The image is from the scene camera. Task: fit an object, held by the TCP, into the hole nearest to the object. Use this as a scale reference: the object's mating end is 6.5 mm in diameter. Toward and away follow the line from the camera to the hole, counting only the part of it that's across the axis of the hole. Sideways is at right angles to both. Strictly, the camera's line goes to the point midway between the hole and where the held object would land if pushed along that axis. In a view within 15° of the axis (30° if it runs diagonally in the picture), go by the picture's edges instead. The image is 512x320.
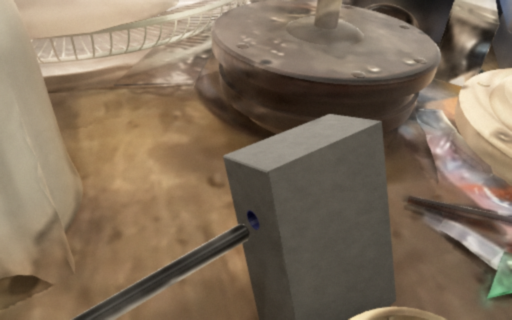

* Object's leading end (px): (245,230)
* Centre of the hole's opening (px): (253,220)
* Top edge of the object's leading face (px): (241,222)
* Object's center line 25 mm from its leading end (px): (186,265)
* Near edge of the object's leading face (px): (248,229)
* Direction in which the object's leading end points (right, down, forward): [0.79, -0.39, 0.48]
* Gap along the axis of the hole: 7.9 mm
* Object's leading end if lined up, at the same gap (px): (236,228)
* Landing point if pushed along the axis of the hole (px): (262,221)
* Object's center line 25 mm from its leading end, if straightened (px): (184,261)
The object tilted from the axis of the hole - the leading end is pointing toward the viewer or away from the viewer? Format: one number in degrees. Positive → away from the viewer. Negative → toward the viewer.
-1
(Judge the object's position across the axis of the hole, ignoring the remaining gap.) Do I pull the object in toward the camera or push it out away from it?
Push it out away from the camera, 6.9 mm.
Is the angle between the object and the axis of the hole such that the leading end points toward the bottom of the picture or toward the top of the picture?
Up
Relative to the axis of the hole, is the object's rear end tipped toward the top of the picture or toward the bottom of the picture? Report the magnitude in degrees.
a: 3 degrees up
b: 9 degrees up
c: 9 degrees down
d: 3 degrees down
d
